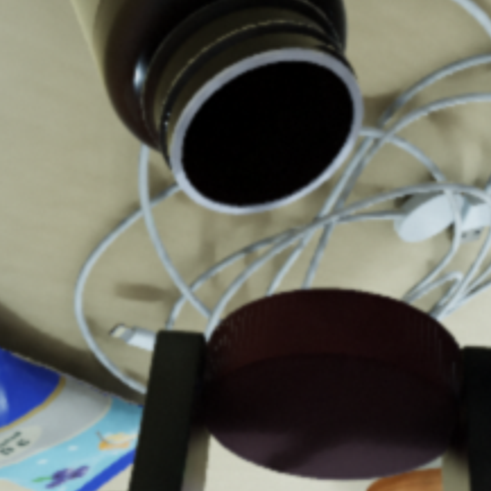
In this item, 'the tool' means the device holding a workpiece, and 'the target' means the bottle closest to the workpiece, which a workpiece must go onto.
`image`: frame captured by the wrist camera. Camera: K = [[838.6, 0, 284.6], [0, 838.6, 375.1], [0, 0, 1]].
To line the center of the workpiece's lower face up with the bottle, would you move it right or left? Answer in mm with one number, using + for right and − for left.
+7

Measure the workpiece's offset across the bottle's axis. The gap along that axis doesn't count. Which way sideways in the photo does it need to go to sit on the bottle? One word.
right

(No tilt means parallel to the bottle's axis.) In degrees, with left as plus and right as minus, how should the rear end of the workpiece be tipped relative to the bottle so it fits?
-23°

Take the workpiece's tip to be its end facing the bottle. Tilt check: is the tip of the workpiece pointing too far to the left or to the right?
right

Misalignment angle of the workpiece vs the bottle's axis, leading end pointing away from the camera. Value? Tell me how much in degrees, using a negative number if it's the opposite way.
+9

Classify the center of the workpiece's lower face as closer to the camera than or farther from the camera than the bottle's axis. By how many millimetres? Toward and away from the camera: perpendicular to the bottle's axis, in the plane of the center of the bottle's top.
farther, 10 mm

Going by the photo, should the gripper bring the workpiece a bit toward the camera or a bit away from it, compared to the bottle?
A bit toward the camera, 10 mm.

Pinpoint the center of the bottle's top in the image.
(269, 140)

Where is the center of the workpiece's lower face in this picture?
(333, 367)

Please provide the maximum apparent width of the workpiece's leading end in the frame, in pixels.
259 px

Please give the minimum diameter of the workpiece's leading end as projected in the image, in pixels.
141 px

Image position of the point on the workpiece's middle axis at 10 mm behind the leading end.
(329, 421)

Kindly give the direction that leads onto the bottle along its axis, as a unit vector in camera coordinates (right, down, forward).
[-0.35, -0.80, 0.48]

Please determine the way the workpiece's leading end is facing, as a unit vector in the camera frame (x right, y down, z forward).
[0.08, -0.84, 0.53]

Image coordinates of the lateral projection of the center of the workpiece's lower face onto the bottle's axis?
(359, 319)

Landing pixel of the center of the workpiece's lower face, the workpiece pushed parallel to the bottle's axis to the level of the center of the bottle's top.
(251, 193)
